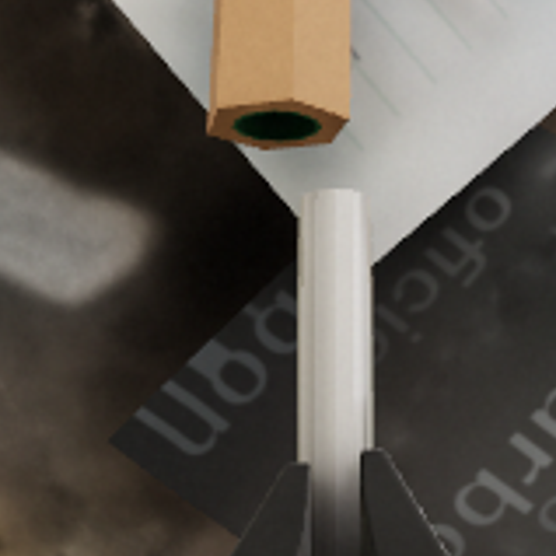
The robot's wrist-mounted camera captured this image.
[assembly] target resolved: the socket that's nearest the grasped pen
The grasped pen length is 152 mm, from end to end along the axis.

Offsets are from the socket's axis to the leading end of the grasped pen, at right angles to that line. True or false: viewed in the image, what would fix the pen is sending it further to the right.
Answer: False
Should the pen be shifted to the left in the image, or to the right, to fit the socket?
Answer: It should be shifted to the left.
